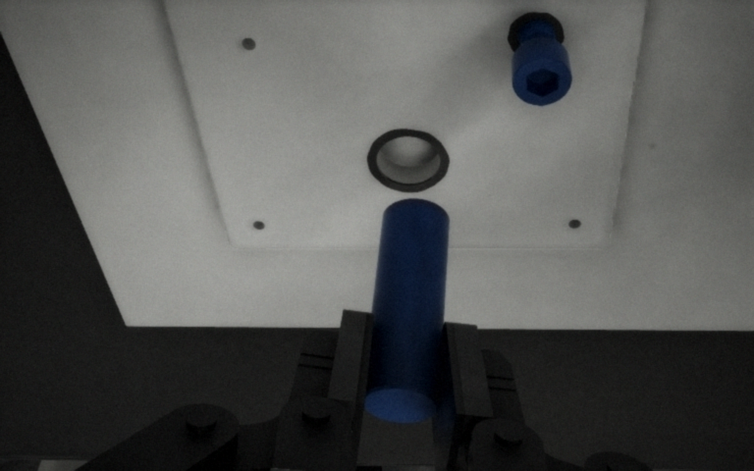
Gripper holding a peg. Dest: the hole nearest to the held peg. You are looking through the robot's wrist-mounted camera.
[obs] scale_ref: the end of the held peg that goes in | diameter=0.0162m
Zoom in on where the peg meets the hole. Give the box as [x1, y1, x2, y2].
[120, 31, 560, 471]
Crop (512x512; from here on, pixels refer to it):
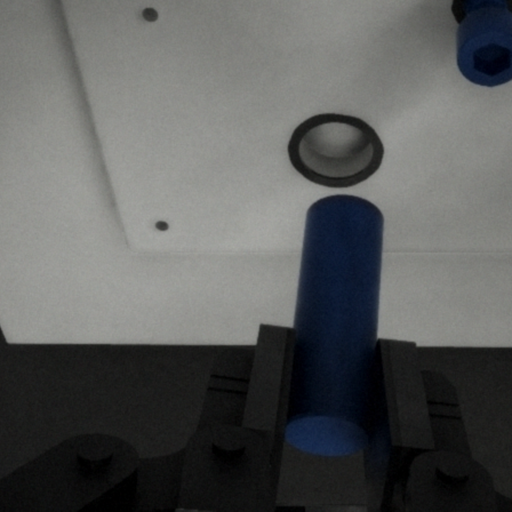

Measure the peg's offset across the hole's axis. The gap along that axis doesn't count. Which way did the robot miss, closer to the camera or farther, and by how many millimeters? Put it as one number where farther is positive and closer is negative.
-5.7 mm

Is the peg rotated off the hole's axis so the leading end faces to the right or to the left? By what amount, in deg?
right, 1 deg

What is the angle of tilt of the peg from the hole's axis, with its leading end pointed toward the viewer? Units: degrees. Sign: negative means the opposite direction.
+7

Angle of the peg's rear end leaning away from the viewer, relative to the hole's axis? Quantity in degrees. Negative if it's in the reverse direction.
+7

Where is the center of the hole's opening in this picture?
x=335, y=151

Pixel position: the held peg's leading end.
x=344, y=218

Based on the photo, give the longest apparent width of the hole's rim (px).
74 px

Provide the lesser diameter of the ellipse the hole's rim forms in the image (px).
56 px

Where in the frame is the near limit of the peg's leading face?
x=346, y=192

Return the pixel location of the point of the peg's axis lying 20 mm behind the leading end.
x=337, y=297

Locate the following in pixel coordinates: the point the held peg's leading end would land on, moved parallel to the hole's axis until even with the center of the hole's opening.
x=349, y=133
